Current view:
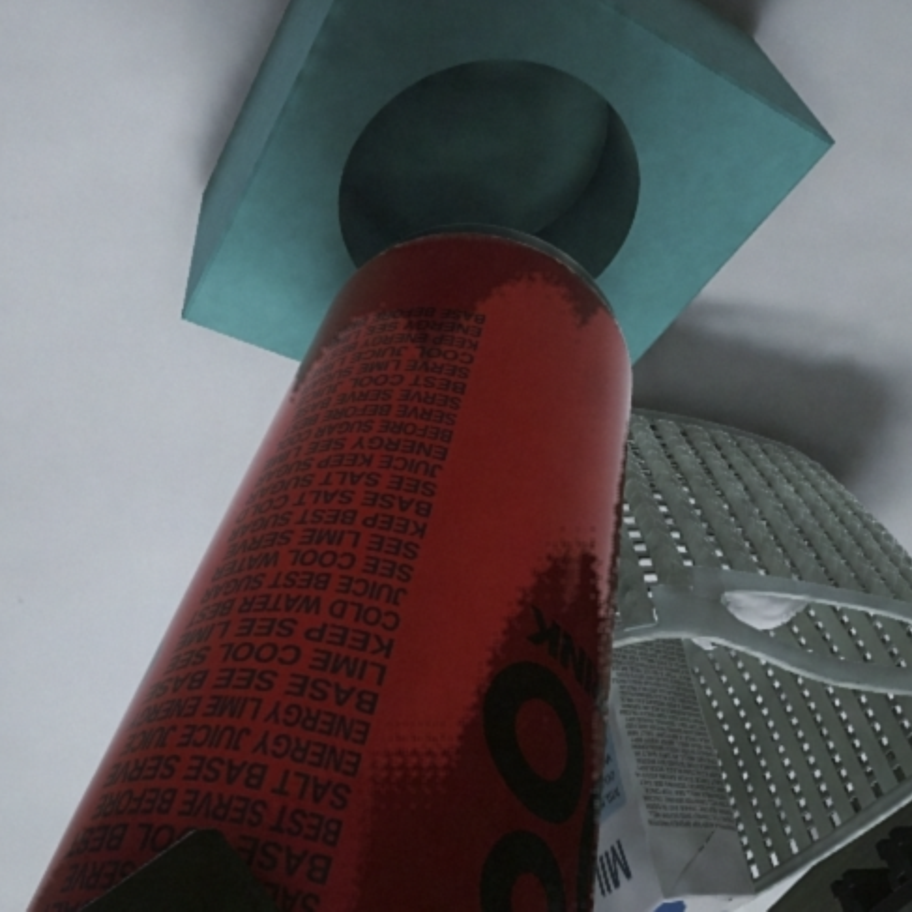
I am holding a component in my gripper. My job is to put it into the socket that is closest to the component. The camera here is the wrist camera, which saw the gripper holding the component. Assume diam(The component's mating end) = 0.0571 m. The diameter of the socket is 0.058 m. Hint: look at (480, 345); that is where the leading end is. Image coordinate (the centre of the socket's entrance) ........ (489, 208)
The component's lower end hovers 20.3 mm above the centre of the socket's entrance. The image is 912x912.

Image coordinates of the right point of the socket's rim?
(639, 174)
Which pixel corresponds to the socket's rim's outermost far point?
(511, 323)
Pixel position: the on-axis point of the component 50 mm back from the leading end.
(426, 541)
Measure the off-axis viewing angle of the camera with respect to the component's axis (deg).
37.5°
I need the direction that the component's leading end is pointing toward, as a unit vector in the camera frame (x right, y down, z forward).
[0.19, -0.66, 0.73]
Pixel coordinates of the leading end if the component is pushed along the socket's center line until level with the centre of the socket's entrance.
(469, 282)
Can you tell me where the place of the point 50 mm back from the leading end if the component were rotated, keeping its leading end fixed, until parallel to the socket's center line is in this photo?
(519, 555)
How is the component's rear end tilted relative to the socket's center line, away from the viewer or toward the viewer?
toward
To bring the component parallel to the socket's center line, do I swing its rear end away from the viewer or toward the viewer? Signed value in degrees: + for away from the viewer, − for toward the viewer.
6.2
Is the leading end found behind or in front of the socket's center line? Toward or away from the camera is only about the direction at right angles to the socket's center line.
behind
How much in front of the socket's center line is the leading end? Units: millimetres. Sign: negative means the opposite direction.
-15.9
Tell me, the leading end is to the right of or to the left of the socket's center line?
left
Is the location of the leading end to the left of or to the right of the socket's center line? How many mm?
left, 6.9 mm
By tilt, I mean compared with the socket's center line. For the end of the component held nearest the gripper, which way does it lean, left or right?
left
